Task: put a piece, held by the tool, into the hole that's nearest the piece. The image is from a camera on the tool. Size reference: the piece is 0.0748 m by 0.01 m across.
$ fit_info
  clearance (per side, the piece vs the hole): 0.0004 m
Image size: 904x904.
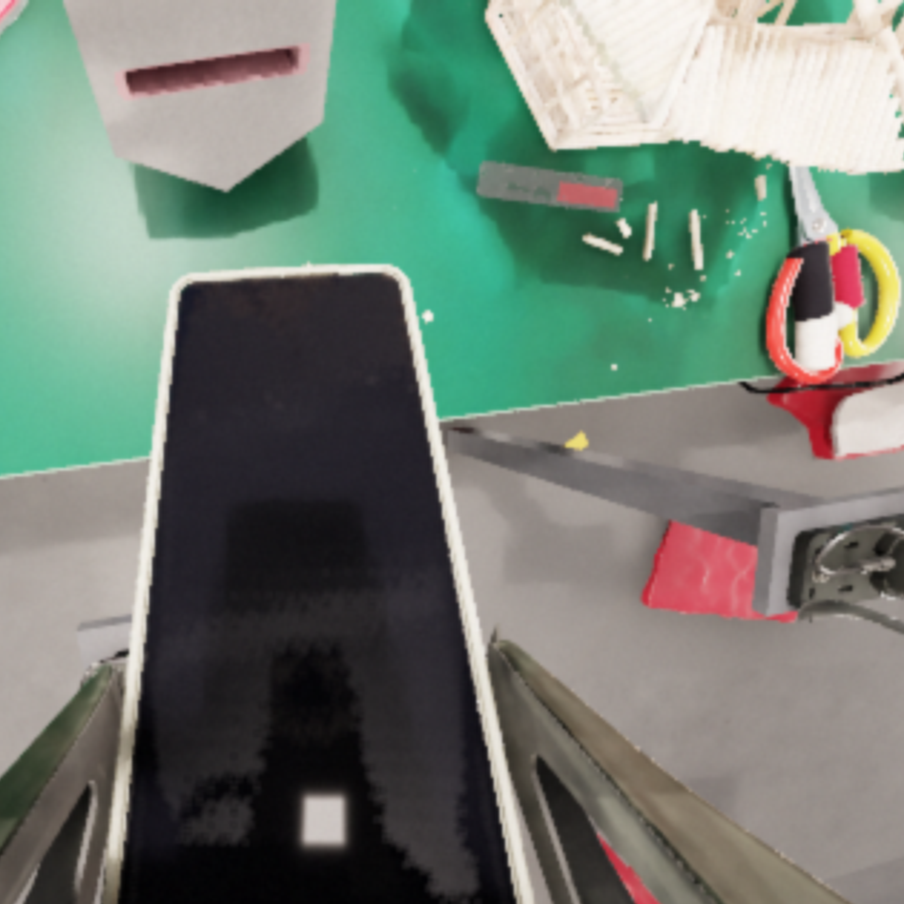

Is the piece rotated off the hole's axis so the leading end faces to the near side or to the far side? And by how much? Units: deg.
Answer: 11° to the far side
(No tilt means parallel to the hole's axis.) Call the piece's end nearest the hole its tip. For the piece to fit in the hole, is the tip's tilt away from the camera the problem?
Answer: Yes
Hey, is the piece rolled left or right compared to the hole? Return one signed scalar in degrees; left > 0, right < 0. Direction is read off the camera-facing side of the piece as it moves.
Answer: 3
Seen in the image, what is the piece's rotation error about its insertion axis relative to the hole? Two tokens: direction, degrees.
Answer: anticlockwise 3
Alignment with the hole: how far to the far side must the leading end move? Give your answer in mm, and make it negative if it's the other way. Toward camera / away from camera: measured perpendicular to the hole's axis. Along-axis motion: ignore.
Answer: 13
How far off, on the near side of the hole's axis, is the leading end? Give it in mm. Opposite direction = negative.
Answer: 13
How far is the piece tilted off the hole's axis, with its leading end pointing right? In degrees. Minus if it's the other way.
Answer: 11
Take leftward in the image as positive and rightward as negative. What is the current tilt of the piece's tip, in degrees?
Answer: -11°
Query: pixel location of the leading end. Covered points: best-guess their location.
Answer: (288, 277)
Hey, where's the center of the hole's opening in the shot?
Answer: (214, 72)
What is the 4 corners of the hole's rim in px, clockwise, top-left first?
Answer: (123, 71), (300, 45), (298, 73), (130, 98)
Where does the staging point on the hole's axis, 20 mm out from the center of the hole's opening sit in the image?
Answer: (225, 104)
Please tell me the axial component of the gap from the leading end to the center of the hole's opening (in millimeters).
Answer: 121
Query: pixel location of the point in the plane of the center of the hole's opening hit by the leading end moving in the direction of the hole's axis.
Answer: (209, 35)
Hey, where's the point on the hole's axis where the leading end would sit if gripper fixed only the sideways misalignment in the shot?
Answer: (289, 303)
